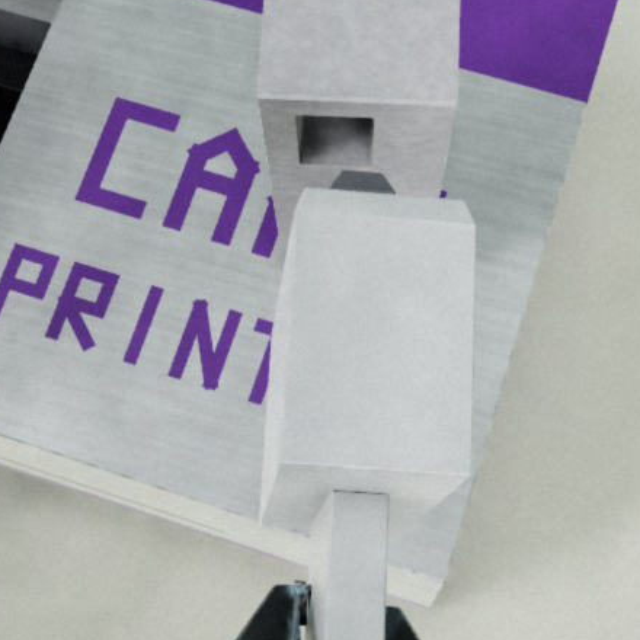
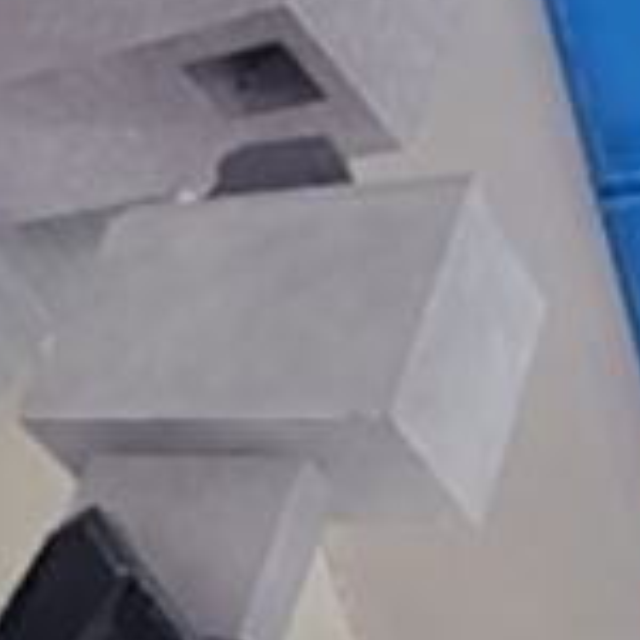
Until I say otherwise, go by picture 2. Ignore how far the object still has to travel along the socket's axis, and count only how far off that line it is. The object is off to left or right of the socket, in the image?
Right
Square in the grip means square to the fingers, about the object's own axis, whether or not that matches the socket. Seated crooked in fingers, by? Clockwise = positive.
+5°
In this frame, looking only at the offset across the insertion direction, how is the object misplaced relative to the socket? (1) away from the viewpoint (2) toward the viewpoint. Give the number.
2
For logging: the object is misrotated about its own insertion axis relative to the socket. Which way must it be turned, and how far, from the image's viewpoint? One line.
counterclockwise 6 degrees
